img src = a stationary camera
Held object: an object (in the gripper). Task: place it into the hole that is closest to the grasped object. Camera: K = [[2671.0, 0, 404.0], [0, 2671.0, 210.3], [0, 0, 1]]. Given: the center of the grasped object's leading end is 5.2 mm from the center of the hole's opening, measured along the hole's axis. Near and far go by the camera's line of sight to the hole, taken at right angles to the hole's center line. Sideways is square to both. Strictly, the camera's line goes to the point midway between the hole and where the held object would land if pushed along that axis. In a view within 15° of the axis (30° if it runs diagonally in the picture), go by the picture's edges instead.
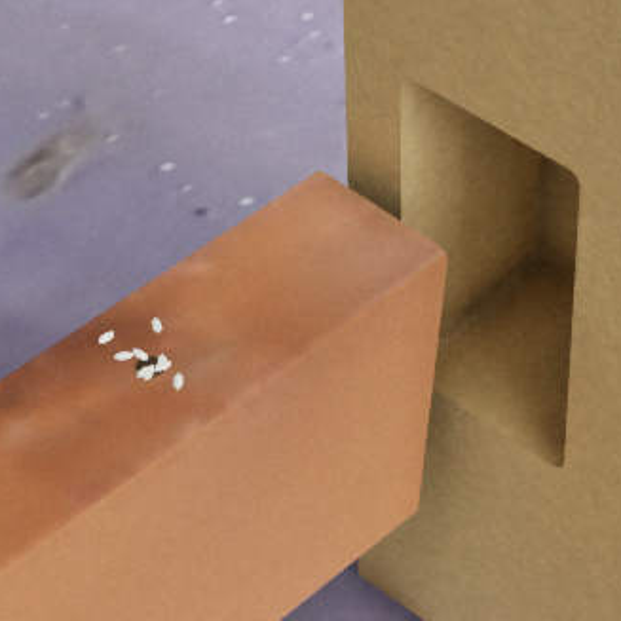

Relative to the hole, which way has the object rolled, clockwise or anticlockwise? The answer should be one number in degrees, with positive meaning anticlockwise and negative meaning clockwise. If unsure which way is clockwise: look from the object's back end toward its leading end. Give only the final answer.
-1
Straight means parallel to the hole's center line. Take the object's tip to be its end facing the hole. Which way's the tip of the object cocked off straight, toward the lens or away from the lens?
Away
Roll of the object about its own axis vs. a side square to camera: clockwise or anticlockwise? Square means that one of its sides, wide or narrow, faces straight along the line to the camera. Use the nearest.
anticlockwise
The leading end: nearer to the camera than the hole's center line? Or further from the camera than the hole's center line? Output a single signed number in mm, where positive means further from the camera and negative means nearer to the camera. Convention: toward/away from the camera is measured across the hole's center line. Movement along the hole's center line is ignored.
19
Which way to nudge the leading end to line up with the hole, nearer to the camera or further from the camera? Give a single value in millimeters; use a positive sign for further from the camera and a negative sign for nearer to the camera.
-19
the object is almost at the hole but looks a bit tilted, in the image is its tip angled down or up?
its tip is angled down.
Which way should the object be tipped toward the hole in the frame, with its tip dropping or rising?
rising
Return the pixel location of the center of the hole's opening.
(484,279)
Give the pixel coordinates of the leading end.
(368,346)
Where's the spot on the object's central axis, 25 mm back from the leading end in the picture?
(206,464)
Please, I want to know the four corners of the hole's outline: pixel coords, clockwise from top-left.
(400,72), (580,175), (563,472), (402,369)
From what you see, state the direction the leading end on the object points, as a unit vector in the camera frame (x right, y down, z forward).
[0.66, -0.46, 0.60]
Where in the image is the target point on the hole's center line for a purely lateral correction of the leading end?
(452,307)
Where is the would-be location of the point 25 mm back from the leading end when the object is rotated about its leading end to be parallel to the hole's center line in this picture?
(208,482)
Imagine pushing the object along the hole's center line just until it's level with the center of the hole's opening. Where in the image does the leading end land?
(399,320)
